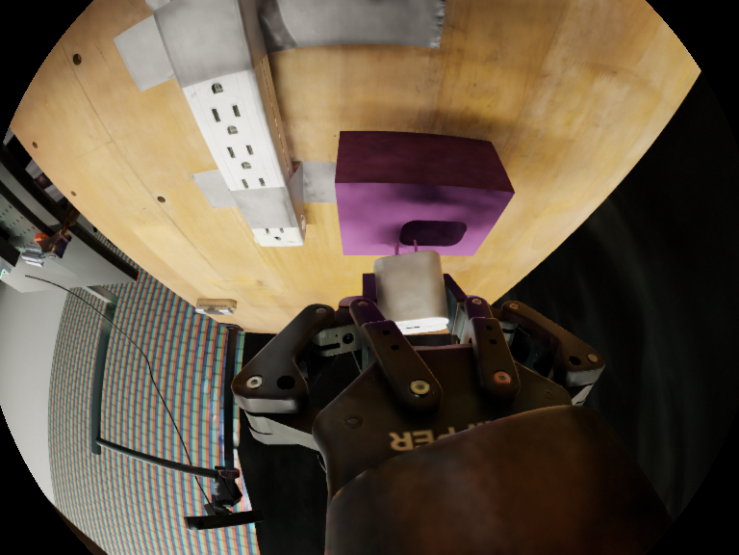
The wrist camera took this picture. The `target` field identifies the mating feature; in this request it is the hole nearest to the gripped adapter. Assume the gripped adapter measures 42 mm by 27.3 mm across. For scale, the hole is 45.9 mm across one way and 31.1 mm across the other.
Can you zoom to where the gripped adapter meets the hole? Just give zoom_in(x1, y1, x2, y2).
zoom_in(280, 180, 490, 390)
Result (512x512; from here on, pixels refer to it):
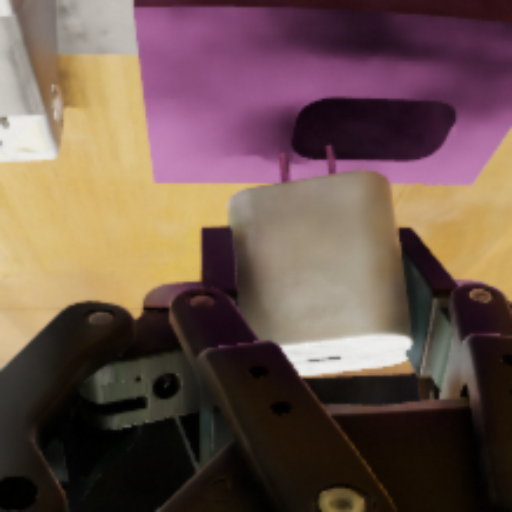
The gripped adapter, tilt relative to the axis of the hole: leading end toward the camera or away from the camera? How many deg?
1.4 degrees away
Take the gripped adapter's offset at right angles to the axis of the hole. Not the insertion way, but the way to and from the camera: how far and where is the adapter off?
6 mm too close to the camera
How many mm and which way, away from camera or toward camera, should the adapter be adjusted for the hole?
6 mm away from the camera.
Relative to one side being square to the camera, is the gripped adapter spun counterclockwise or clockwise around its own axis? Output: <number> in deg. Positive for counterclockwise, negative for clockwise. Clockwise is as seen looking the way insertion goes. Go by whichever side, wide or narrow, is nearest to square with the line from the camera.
+8.0
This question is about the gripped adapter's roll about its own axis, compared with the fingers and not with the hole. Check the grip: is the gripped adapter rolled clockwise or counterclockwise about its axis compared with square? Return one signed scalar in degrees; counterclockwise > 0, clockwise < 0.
+19.7
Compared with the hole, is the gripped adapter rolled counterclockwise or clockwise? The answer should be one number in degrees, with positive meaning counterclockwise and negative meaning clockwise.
+18.9
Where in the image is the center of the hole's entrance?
[373, 131]
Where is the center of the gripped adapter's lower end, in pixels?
[306, 152]
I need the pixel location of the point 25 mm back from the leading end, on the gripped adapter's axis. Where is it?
[314, 234]
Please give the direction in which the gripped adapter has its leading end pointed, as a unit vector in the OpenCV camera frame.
[-0.01, -0.89, 0.45]
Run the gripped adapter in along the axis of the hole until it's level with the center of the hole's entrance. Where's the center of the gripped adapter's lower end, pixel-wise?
[304, 127]
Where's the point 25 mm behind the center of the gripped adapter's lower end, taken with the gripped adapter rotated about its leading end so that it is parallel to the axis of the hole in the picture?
[314, 235]
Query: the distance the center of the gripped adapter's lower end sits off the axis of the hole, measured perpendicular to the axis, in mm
20
